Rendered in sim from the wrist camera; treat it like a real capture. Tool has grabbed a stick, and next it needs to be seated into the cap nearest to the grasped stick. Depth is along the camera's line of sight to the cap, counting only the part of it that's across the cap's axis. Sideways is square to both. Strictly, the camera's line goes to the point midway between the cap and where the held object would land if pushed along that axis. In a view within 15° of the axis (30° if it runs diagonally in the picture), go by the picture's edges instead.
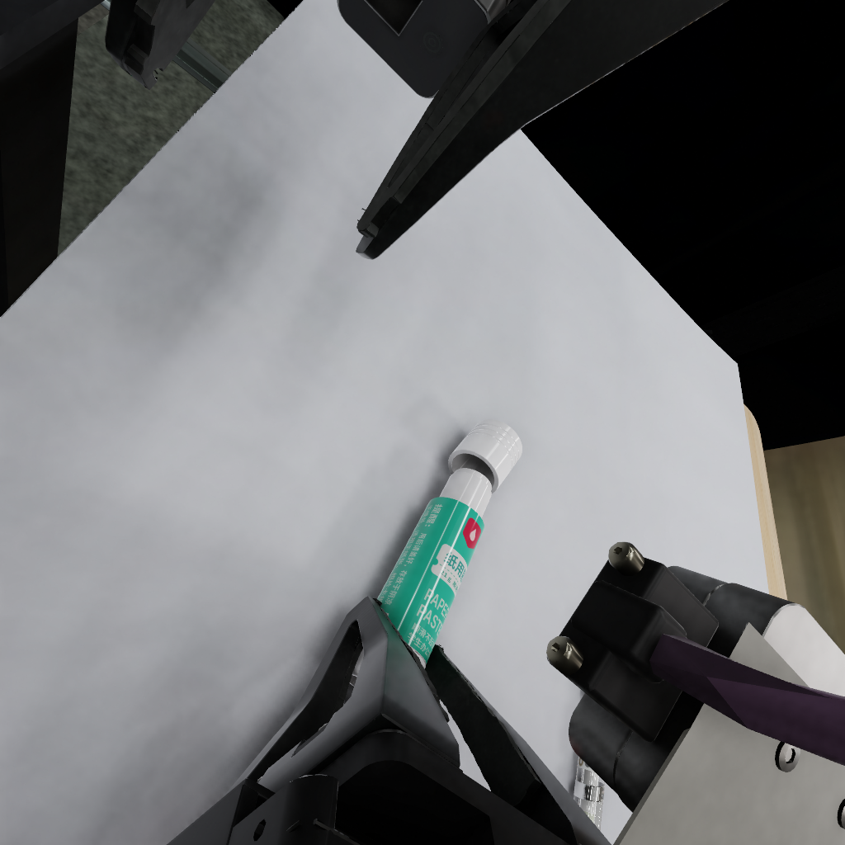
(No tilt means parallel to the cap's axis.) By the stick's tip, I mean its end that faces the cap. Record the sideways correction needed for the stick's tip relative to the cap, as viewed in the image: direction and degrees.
Right, 10°

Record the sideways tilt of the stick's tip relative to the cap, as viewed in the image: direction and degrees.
Left, 10°

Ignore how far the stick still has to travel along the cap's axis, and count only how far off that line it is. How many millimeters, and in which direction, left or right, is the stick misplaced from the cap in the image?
2.3 mm, right

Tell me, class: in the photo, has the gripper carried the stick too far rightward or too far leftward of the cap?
It has carried it too far rightward.

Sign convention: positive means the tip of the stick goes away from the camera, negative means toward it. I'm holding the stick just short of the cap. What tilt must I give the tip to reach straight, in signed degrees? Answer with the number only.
5

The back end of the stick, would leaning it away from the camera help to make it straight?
No
